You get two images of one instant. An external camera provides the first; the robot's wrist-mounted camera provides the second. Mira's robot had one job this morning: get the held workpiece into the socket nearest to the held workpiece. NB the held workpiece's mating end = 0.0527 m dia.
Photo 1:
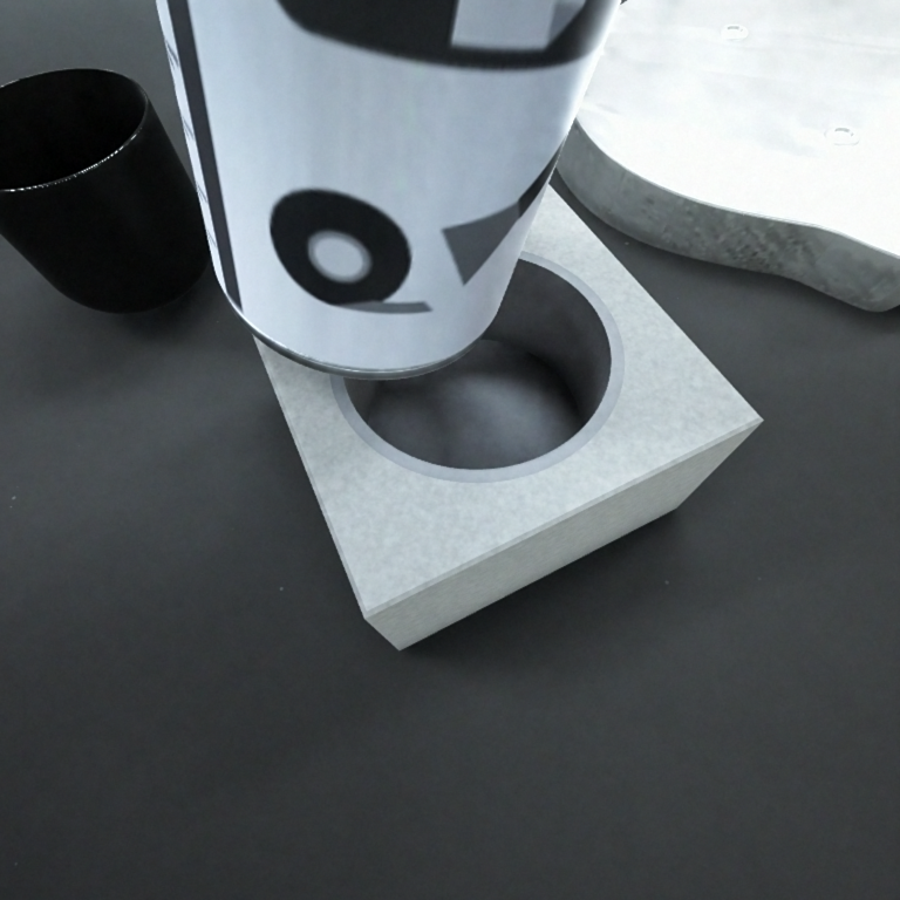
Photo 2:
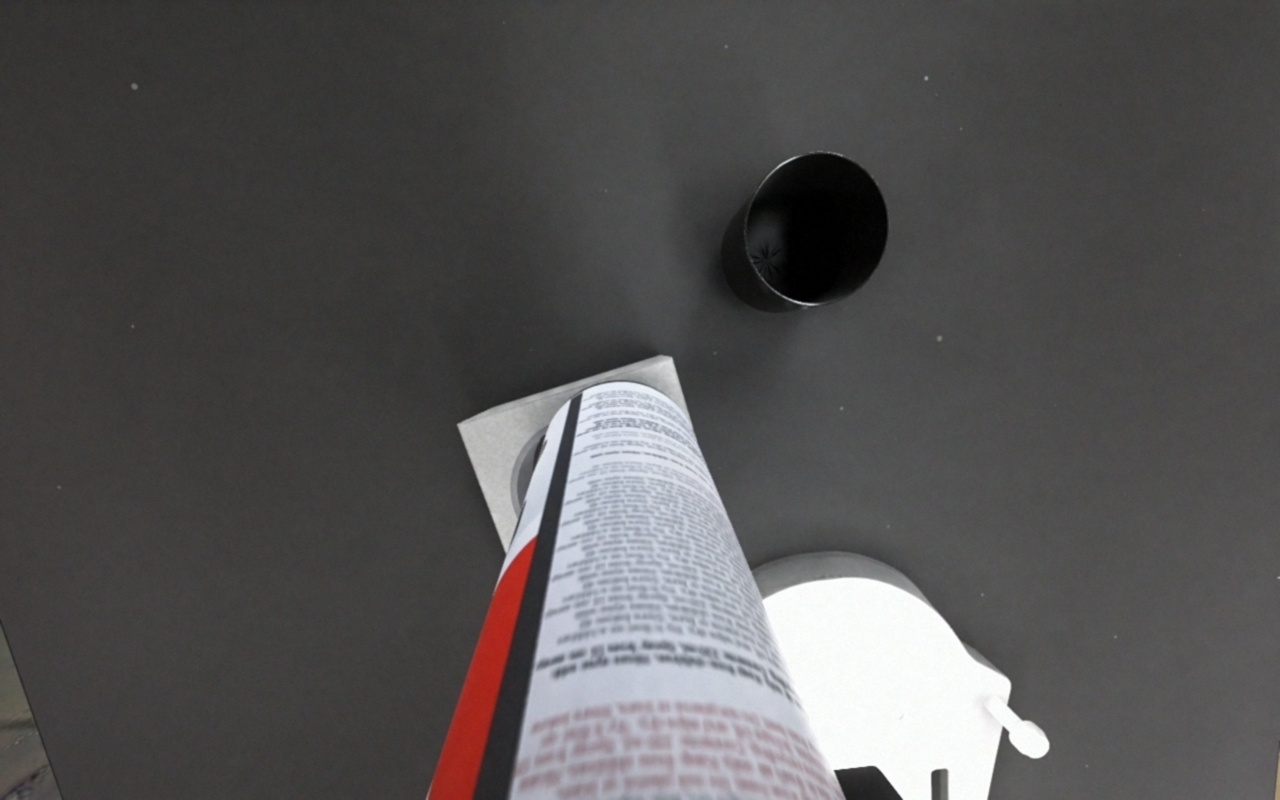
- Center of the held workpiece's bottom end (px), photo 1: (365, 274)
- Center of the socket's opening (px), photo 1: (475, 348)
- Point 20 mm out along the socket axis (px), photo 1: (476, 271)
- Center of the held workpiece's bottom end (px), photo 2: (619, 447)
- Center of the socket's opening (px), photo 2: (586, 489)
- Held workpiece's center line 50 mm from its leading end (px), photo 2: (623, 542)
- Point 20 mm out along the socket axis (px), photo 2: (581, 508)
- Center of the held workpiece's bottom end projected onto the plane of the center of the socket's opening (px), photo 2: (619, 440)
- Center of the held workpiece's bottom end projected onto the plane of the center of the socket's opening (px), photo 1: (374, 312)
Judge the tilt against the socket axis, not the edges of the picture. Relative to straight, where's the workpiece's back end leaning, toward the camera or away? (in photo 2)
It's leaning away from the camera.
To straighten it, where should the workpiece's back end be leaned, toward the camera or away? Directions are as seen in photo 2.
It should be leaned toward the camera.
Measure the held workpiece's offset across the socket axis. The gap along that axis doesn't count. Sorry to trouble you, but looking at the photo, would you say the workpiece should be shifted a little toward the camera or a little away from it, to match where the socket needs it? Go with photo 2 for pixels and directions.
away
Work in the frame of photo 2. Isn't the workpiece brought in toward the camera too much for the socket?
Yes
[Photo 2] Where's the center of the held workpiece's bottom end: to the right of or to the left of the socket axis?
Right
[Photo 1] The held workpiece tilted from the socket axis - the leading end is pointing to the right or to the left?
Left
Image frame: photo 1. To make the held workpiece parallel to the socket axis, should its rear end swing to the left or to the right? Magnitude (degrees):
Left, 14.5°
